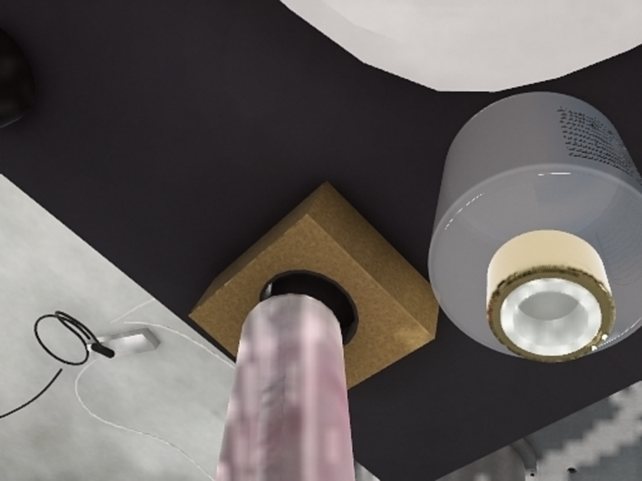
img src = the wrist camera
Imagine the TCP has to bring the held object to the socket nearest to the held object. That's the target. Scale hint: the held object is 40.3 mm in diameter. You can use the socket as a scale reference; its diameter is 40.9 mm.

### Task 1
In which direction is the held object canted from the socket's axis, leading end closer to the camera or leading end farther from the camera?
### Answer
farther
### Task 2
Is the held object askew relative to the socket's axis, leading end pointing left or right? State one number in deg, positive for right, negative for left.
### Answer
-12
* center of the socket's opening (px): (307, 313)
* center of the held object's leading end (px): (291, 337)
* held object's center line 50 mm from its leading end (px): (288, 421)
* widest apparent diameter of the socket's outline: 95 px
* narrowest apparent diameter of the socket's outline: 72 px
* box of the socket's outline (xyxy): [262, 273, 354, 350]
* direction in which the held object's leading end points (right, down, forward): [-0.02, -0.40, 0.92]
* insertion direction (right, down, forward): [0.25, -0.50, 0.83]
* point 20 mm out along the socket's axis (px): (294, 342)
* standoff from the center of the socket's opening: 17.4 mm
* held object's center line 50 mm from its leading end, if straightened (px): (248, 431)
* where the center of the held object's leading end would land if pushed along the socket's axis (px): (303, 311)
